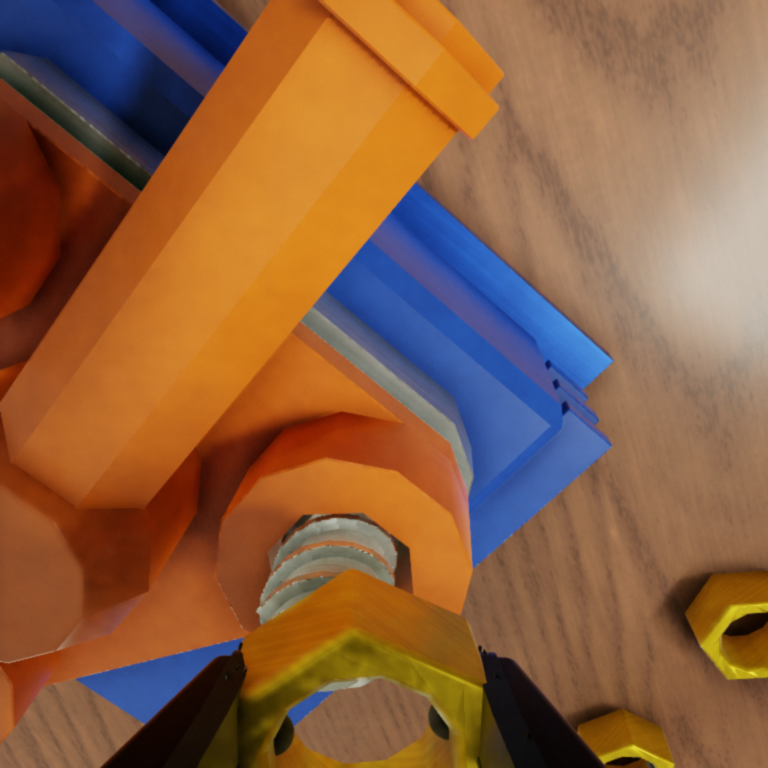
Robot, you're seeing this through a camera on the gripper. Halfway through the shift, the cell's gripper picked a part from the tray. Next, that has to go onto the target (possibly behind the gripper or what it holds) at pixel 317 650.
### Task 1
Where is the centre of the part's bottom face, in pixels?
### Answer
(360, 686)
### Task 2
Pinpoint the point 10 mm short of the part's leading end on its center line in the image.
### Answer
(361, 736)
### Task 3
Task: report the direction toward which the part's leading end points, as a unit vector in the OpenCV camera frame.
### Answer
[-0.05, -0.17, 0.98]
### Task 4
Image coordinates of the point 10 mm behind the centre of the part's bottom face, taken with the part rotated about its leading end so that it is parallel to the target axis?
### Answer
(350, 750)
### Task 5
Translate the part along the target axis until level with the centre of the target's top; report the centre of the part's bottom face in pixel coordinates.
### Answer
(364, 654)
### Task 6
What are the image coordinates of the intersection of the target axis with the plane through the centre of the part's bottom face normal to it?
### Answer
(309, 682)
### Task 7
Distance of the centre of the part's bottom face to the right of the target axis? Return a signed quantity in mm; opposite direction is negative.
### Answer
7
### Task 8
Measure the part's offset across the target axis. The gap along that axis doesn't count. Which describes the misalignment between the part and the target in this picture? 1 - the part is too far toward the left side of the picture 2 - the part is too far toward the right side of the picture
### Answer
2
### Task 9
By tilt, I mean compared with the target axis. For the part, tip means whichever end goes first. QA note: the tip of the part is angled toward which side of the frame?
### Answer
Left
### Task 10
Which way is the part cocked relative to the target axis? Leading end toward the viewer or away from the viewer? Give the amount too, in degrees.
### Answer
Away, 13.1°
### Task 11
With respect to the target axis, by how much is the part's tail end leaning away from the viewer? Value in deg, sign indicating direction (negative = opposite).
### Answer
-13.1
